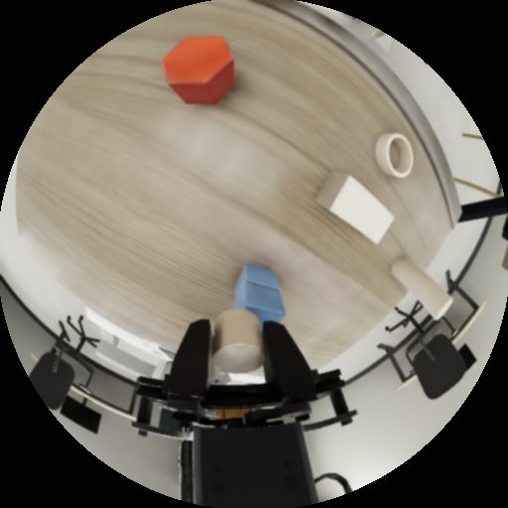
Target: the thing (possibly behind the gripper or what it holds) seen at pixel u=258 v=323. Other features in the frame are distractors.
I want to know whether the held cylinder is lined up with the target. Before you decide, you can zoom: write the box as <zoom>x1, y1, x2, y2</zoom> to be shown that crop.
<zoom>160, 230, 340, 410</zoom>
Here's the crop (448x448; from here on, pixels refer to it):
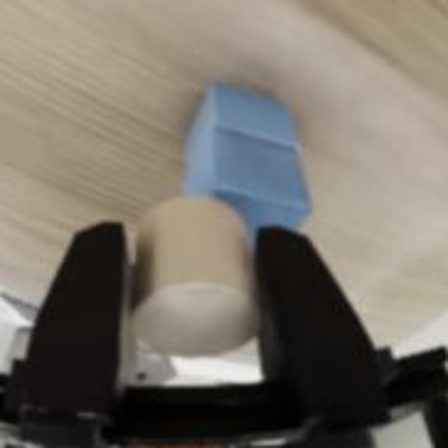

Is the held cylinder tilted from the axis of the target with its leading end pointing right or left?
left

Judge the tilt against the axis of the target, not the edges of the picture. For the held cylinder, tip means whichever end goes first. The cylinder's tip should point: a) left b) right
b

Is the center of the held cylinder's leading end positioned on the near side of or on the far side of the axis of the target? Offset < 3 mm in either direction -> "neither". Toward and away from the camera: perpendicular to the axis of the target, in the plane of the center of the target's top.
near side

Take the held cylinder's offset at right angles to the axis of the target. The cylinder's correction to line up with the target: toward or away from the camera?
Away

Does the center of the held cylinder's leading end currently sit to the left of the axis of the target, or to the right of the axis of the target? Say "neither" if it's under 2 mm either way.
left

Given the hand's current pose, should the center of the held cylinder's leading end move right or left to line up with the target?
right

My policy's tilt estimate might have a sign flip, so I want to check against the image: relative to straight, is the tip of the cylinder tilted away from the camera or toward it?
The tip is tilted away from the camera.

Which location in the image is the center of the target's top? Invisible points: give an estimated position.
(245, 233)

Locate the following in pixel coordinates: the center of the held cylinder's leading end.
(192, 236)

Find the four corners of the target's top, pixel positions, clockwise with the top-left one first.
(215, 187), (316, 211), (269, 268), (178, 251)

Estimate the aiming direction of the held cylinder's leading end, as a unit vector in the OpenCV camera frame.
[-0.11, -0.36, 0.93]

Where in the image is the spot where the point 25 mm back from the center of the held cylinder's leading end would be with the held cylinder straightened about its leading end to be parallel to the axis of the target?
(193, 319)

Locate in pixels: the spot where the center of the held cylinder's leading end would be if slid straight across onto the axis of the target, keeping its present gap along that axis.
(247, 246)
